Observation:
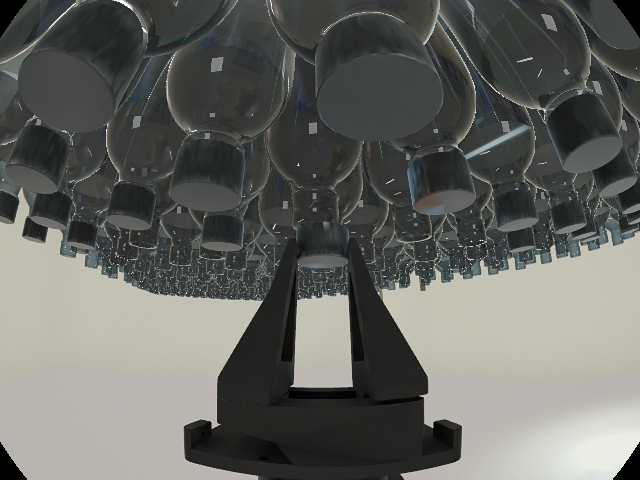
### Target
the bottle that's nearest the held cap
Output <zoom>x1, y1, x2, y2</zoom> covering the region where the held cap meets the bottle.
<zoom>260, 190, 380, 310</zoom>
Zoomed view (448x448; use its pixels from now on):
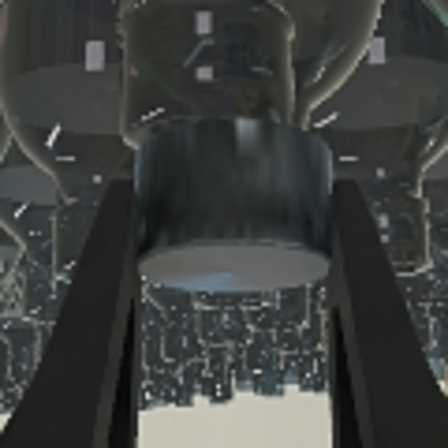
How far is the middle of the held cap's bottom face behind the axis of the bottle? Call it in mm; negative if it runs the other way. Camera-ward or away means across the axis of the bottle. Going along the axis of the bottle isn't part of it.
1.5
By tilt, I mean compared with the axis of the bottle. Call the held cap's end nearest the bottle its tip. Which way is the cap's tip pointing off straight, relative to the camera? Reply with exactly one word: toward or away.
away
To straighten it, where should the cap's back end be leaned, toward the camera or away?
It should be leaned away from the camera.
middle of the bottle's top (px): (207, 138)
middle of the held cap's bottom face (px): (233, 156)
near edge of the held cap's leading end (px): (234, 118)
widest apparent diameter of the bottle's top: 170 px
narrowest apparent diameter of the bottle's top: 51 px
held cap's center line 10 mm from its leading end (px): (234, 222)
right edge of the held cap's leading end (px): (330, 156)
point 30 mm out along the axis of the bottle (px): (210, 347)
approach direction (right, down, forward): [-0.02, -0.97, 0.25]
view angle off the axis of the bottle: 72°
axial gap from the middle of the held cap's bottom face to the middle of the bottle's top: 2.4 mm
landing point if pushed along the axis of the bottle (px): (233, 141)
